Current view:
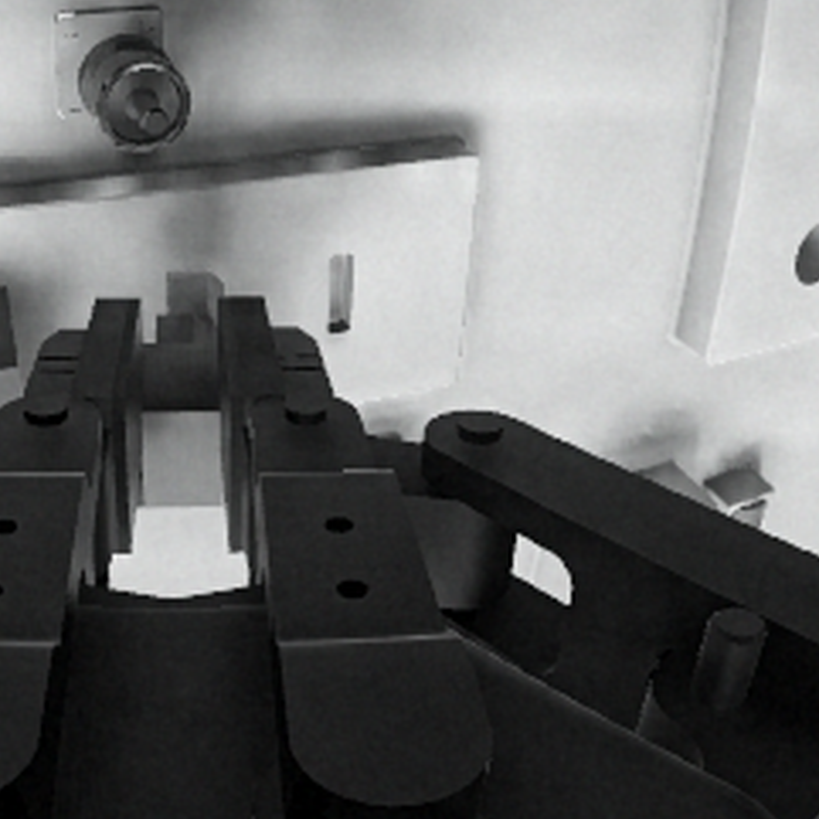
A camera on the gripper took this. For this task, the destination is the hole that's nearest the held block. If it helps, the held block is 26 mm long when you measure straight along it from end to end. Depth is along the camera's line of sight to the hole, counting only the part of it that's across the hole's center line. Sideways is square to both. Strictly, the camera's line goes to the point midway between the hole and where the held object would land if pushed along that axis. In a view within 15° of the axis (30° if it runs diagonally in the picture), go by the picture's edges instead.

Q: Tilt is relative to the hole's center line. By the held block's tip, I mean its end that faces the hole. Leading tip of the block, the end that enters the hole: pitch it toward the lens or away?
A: Away
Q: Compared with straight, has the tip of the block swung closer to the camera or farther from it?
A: closer
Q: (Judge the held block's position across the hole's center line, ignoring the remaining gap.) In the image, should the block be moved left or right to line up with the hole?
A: Right
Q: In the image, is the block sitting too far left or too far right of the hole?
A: Left
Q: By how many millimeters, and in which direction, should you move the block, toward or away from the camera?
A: 1.2 mm toward the camera
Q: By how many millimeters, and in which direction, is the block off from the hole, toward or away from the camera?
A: 1.2 mm away from the camera
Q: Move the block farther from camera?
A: No
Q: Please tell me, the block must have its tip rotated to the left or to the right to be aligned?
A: To the left.
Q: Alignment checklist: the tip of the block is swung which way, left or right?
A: right
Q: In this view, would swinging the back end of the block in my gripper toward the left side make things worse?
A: Yes
